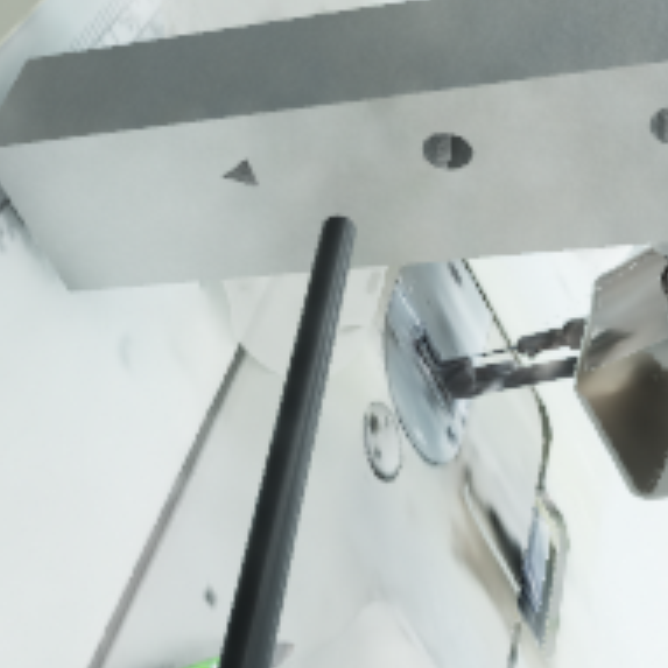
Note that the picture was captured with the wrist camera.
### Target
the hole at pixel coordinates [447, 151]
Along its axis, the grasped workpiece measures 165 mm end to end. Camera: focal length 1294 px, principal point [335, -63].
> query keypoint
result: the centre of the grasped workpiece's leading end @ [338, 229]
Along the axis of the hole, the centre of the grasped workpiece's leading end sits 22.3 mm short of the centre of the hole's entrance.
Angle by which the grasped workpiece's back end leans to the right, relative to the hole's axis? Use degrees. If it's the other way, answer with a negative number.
1
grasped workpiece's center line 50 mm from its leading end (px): [301, 404]
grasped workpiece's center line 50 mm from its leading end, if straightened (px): [286, 449]
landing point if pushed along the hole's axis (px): [357, 152]
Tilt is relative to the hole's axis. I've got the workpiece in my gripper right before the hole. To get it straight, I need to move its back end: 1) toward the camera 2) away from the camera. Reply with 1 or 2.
2
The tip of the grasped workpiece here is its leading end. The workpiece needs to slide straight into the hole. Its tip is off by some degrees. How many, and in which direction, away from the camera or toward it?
13 degrees, away from the camera.
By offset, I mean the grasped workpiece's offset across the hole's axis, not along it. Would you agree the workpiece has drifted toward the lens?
No
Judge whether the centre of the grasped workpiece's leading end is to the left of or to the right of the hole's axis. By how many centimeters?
left, 1.89 cm
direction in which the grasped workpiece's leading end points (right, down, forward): [0.13, -0.38, 0.92]
